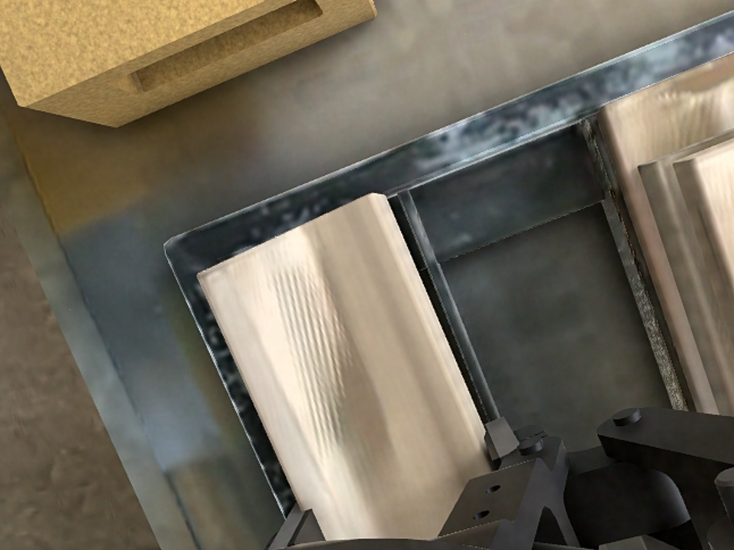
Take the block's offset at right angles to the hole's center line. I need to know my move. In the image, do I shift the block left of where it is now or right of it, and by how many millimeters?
Right of it, 0.8 mm
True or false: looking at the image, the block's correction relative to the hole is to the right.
True
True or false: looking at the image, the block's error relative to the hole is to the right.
False
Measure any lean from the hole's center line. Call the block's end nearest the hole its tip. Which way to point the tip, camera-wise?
Toward the camera.
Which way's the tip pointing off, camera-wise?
Away from the camera.
